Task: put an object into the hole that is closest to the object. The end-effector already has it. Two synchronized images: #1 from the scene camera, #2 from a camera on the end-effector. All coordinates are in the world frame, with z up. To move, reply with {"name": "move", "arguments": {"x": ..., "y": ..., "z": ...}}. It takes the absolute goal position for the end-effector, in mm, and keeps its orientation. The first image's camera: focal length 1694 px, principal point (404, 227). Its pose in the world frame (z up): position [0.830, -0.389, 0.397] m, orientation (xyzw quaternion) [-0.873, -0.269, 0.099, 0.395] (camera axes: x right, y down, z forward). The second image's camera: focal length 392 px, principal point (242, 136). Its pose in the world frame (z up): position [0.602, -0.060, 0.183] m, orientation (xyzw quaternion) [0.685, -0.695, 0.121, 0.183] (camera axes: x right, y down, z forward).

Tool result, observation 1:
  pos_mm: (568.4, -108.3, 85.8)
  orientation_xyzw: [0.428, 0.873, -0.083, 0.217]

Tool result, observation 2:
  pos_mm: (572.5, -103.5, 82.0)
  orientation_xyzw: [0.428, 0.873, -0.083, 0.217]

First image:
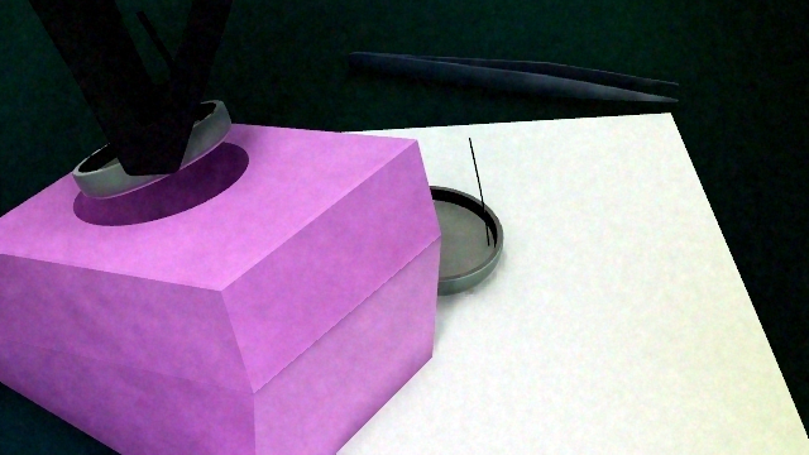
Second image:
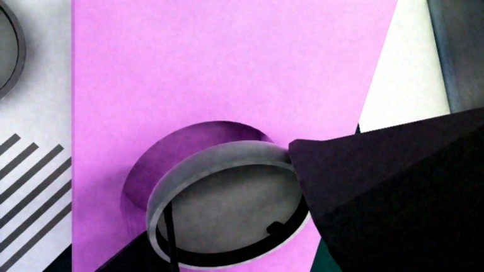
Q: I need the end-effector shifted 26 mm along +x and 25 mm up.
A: {"name": "move", "arguments": {"x": 598.5, "y": -103.5, "z": 107.0}}
